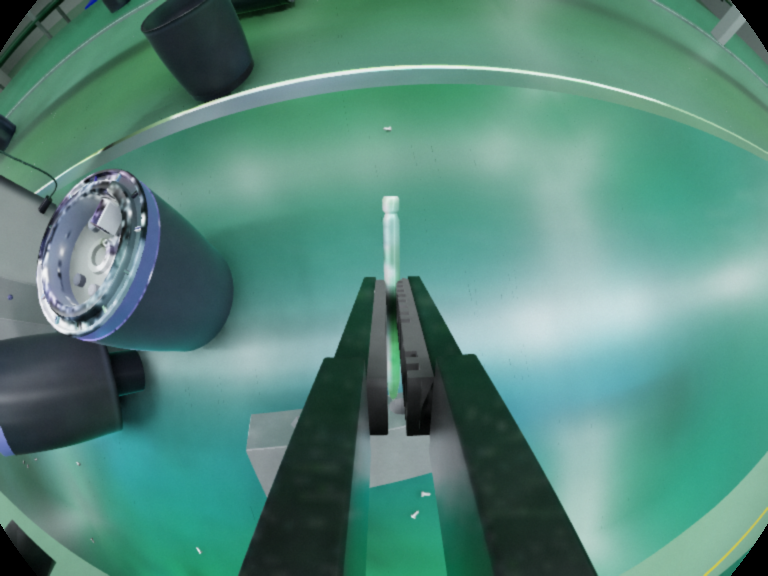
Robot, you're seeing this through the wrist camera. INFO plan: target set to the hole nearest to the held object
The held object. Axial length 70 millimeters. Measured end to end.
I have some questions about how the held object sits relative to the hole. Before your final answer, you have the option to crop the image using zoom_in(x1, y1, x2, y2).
zoom_in(340, 310, 460, 430)
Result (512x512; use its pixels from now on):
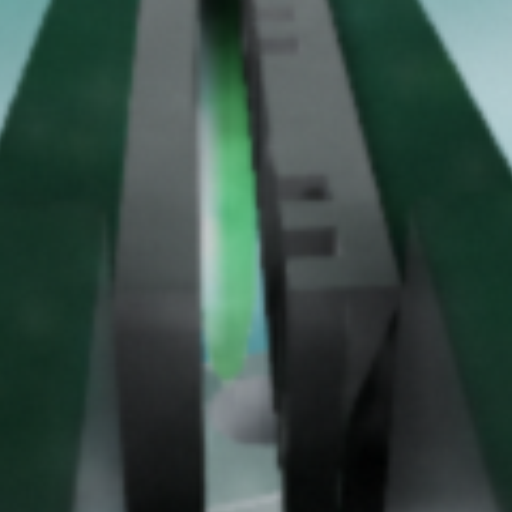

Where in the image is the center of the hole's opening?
(264, 409)

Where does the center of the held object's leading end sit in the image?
(227, 390)

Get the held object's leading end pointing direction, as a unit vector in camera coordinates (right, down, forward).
[0.02, 0.96, 0.29]

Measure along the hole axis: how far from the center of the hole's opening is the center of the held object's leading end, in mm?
0.9 mm

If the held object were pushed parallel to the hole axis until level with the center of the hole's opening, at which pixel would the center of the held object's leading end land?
(227, 399)

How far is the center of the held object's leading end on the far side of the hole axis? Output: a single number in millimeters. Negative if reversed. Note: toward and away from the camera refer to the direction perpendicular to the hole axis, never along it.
1.6

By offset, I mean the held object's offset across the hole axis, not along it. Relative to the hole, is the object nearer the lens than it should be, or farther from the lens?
Farther
